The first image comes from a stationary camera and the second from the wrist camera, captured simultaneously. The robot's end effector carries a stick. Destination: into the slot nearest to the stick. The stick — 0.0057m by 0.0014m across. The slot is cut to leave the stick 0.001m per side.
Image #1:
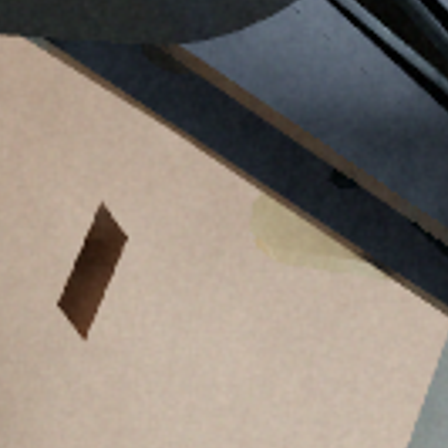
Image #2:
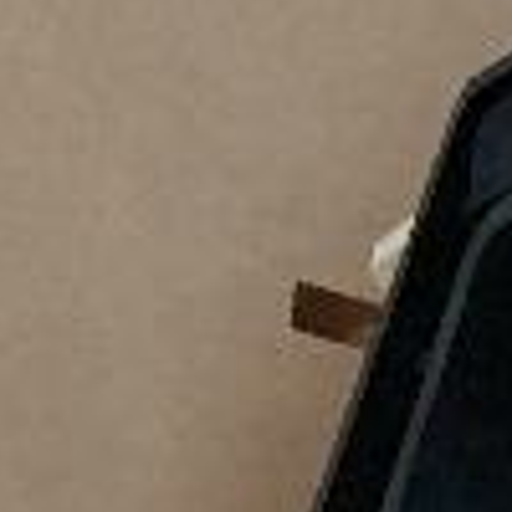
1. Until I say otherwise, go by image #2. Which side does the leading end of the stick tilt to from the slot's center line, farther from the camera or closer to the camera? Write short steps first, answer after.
If it were straight, the stick would be seen about 36° from end-on
It's seen about 46° from end-on
Its rear end leans 46 - 36 = 10° farther from the camera, so its leading end points closer to the camera
Answer: closer
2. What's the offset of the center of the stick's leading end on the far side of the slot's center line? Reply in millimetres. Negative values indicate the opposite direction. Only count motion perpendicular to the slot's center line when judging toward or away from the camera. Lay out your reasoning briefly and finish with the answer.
Image #2: leading end at (391, 284), slot at (341, 318)
Image #1: leading end at (256, 210), slot at (93, 270)
Let g be the gap along the axis, d the offset away from image #2's camera, and s the offset downward in image #2
s ≈ -0.1 mm
In image #2 it looks 3.7 mm out along the axis: 0.56 g + 0.83 d = 3.7
In image #1 it looks 9.2 mm out along the axis: 0.83 g - 0.56 s = 9.2
Solving: g = 11.0 mm, d = -3.0 mm
Answer: -3.0
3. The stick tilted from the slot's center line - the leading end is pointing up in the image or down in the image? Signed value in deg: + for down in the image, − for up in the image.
+4
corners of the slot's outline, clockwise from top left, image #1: (101, 200), (128, 238), (84, 341), (57, 304)
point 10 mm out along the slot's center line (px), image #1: (241, 264)
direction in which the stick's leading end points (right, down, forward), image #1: [-0.91, -0.17, 0.38]
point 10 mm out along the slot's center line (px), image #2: (416, 271)
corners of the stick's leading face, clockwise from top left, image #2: (360, 263), (420, 285), (421, 305), (360, 284)
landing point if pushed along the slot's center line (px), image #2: (308, 336)
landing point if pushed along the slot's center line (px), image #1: (91, 218)
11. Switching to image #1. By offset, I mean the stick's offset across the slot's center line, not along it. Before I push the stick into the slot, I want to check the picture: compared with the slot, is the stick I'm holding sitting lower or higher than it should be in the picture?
higher
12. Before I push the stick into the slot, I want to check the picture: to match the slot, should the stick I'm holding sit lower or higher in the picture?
lower
